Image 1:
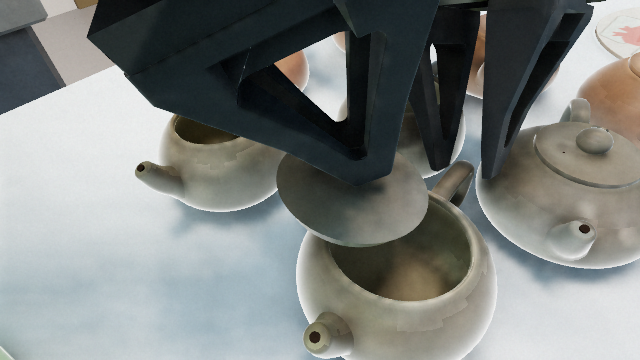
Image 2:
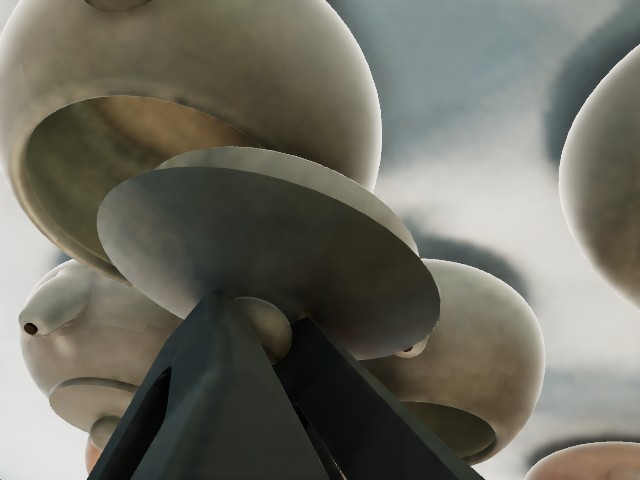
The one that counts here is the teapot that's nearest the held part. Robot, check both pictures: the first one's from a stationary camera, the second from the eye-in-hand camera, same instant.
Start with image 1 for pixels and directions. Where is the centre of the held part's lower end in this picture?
(349, 196)

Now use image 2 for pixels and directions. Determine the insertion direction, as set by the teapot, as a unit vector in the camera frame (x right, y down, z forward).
[0.12, -0.74, 0.66]

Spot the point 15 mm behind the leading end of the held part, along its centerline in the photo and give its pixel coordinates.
(254, 320)

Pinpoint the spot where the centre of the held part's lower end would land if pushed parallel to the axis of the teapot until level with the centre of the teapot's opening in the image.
(284, 217)

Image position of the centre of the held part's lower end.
(278, 245)

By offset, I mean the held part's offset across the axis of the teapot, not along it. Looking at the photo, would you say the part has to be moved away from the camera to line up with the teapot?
Yes

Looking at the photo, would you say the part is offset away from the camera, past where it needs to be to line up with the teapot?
No

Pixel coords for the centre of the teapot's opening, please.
(164, 213)

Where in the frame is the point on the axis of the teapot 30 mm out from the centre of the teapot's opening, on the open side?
(106, 350)

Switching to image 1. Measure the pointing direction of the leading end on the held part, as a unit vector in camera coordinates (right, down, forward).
[-0.12, 0.72, 0.69]

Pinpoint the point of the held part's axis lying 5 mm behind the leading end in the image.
(351, 187)

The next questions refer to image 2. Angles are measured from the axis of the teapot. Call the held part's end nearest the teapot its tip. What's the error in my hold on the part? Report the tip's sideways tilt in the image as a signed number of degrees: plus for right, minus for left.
3°

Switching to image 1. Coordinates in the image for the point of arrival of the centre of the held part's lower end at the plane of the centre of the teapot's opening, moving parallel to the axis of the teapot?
(349, 207)

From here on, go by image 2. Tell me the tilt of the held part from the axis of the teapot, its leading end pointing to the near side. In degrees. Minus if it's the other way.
9

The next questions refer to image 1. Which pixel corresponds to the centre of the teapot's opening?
(398, 236)

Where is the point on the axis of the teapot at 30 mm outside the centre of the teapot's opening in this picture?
(407, 180)

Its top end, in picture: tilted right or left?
right

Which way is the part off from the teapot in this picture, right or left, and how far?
Left, 20.0 mm

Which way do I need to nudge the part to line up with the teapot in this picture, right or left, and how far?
Right, 20.0 mm
